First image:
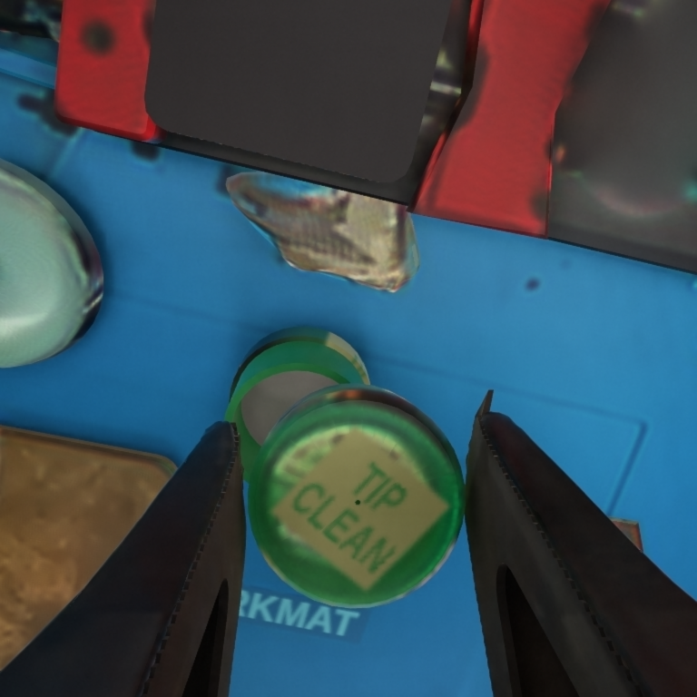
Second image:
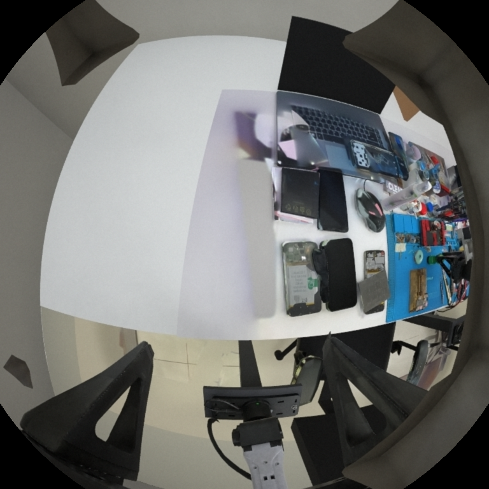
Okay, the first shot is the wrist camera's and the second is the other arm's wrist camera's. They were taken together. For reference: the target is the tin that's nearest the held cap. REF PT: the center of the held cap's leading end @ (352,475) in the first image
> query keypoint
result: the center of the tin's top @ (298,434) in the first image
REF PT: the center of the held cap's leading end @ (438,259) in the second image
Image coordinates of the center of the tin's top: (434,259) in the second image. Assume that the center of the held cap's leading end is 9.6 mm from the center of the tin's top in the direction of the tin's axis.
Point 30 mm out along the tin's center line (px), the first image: (288,534)
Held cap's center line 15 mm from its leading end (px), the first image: (357,498)
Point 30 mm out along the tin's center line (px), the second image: (441,259)
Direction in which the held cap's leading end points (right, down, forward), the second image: [0.04, 0.38, 0.92]
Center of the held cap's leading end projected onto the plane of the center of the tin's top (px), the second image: (435,259)
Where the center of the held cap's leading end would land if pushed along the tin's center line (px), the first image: (350,449)
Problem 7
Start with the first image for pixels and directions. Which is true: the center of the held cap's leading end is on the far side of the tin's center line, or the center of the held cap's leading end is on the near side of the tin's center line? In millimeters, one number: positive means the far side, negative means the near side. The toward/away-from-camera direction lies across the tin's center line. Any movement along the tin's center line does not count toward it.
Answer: 2.9
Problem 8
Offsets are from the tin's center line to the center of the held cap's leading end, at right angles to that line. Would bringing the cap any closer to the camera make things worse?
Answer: No
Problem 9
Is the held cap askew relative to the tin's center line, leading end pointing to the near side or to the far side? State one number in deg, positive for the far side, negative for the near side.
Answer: 17
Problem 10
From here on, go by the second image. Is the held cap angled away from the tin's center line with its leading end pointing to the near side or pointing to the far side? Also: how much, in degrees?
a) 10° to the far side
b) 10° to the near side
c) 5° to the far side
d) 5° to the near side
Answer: c
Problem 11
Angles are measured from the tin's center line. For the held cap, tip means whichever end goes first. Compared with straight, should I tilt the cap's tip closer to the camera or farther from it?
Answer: Closer to the camera.
